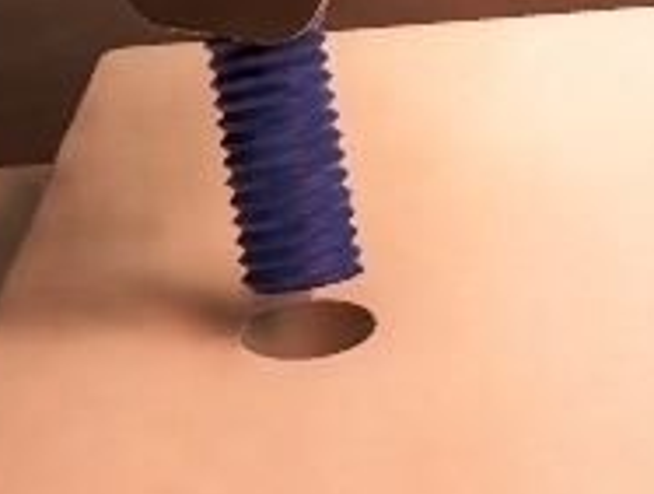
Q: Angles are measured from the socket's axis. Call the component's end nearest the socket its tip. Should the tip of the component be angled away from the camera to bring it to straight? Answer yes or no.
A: yes
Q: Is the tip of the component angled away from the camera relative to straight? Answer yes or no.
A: no
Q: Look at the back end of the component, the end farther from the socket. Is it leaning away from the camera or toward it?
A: Away
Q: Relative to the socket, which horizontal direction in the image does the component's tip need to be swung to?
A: Left
